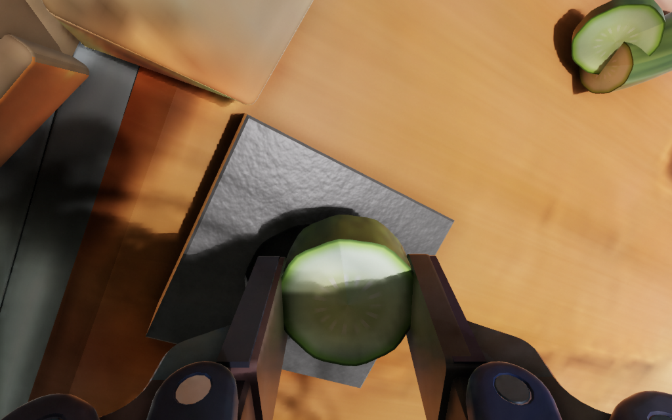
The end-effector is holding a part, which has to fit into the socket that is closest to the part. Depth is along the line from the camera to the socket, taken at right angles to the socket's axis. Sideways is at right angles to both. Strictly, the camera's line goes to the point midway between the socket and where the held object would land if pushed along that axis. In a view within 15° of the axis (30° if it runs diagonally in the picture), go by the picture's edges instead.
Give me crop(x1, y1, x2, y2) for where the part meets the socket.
crop(230, 110, 540, 420)
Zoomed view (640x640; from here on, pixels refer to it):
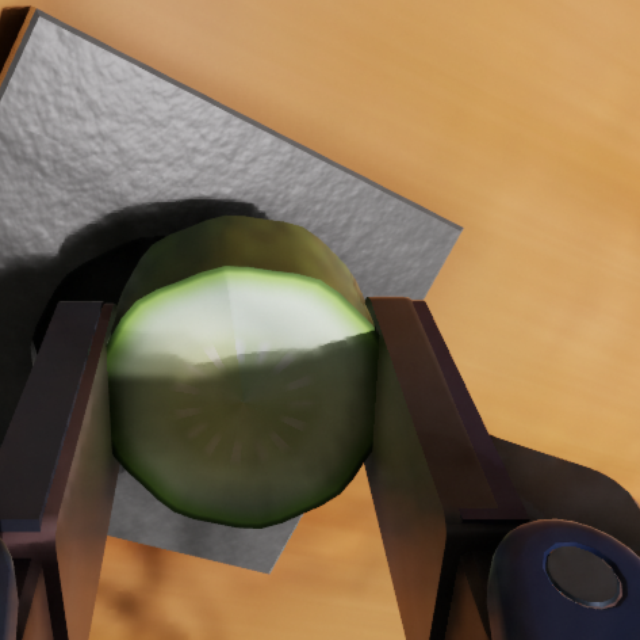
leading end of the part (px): [240, 329]
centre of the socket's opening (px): [161, 351]
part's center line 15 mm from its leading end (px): [242, 382]
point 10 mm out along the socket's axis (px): [174, 382]
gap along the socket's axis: 11.8 mm
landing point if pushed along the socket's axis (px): [218, 298]
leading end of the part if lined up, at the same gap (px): [177, 388]
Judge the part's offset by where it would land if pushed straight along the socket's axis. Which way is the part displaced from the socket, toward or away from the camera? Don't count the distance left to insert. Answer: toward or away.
toward
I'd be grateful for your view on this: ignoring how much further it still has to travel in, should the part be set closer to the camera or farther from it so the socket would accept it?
farther
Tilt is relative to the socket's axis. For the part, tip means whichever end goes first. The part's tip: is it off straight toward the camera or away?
Away, by 7°.
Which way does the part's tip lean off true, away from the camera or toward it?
Away
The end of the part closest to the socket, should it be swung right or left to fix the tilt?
It should be swung left.
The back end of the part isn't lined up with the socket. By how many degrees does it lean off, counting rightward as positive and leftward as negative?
-15°
